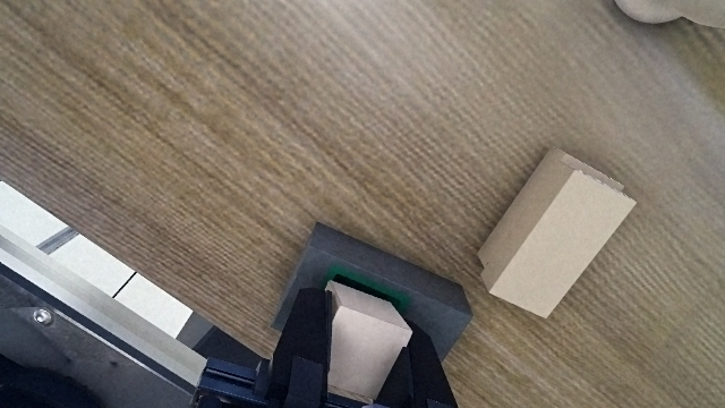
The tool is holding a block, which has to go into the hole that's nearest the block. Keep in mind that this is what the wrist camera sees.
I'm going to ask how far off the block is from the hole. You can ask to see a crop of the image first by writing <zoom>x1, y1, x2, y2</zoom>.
<zoom>260, 208, 460, 408</zoom>
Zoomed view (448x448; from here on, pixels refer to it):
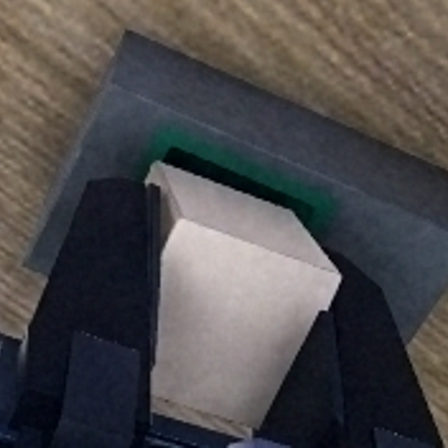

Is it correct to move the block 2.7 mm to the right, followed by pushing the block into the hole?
No. Tilt the block's tail end 12 degrees to the left and 14 degrees further from the camera, pivoting on its leading end. Then make that move, and guide it straight in.

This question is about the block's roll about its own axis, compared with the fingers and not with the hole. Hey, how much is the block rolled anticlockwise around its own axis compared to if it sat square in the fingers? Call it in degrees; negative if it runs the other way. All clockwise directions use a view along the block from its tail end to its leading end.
-1
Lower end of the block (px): (195, 255)
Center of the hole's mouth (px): (210, 236)
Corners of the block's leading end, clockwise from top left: (153, 158), (295, 211), (235, 348), (92, 301)
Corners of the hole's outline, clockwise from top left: (169, 144), (318, 207), (248, 322), (105, 265)
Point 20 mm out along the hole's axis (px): (207, 304)
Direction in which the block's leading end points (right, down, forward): [-0.21, -0.12, 0.97]
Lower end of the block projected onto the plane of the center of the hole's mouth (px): (196, 236)
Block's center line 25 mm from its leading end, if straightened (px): (189, 347)
